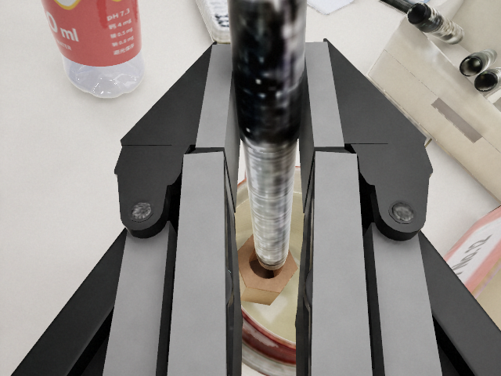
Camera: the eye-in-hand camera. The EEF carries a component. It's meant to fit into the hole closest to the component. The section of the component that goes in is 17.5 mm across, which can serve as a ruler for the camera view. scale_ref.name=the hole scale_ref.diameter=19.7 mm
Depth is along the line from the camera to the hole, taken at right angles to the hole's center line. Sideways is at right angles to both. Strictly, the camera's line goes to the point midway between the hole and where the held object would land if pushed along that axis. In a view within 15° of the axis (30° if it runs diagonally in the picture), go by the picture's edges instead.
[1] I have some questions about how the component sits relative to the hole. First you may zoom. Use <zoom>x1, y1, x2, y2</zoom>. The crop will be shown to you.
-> <zoom>220, 180, 350, 310</zoom>
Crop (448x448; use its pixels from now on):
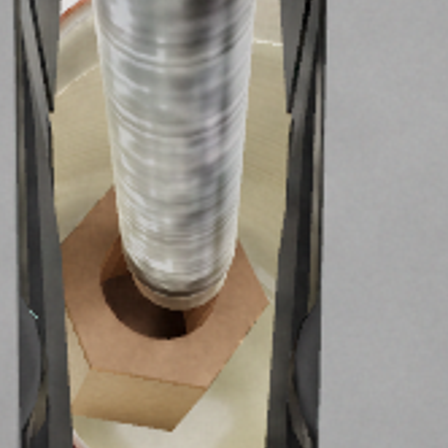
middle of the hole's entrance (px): (159, 280)
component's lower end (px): (179, 266)
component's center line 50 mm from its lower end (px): (176, 116)
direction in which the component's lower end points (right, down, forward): [0.06, 0.56, 0.83]
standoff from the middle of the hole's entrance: 2.0 mm
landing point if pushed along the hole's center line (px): (176, 271)
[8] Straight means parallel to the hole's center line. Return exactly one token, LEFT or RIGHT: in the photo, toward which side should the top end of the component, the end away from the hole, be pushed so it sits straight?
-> RIGHT
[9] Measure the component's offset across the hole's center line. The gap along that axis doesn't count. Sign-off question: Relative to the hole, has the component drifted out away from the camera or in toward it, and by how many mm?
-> Out away from the camera, 3.0 mm
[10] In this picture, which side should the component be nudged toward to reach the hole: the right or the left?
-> It should be nudged toward the left.
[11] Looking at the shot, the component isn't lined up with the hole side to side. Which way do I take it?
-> Left
